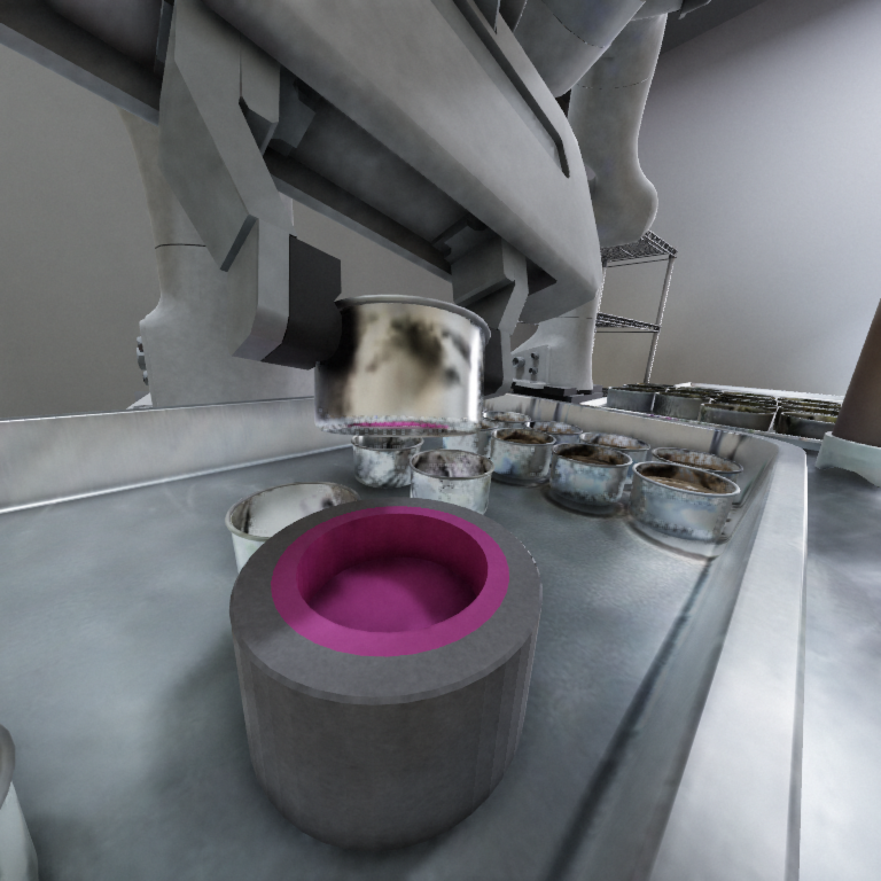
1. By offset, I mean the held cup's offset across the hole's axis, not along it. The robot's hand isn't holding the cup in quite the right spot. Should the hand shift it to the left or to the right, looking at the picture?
It should shift it to the left.
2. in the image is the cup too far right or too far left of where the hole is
too far right
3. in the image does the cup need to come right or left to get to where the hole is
left
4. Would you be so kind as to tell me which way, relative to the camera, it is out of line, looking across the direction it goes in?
Away from the camera
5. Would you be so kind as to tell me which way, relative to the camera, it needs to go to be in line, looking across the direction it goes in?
Toward the camera
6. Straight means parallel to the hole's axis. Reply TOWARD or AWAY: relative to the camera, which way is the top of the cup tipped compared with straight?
AWAY
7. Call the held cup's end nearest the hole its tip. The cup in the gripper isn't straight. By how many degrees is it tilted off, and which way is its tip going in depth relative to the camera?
19°, tip toward the camera
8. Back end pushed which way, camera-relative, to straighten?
Toward the camera.
